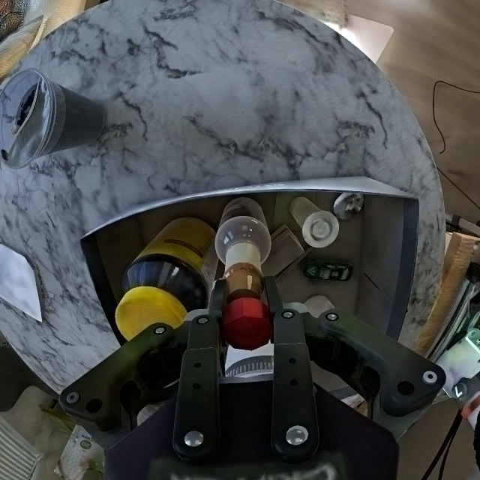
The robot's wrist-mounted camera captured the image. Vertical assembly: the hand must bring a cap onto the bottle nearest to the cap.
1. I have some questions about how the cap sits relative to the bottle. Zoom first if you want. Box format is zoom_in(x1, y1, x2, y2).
zoom_in(210, 270, 310, 370)
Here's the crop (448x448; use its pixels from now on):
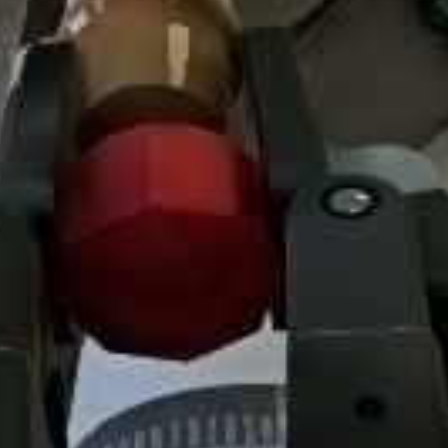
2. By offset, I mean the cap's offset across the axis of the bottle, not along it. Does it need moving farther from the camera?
No.
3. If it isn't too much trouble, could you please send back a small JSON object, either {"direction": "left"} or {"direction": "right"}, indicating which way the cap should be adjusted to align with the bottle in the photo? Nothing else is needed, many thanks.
{"direction": "left"}
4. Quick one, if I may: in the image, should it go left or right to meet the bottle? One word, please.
left
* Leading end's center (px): (166, 204)
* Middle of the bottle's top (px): (149, 146)
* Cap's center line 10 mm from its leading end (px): (167, 262)
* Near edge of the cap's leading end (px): (165, 121)
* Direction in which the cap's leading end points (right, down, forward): [0.01, -0.37, 0.93]
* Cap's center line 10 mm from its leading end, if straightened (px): (167, 261)
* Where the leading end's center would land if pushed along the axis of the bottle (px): (165, 163)
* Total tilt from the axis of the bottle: 0.9 degrees
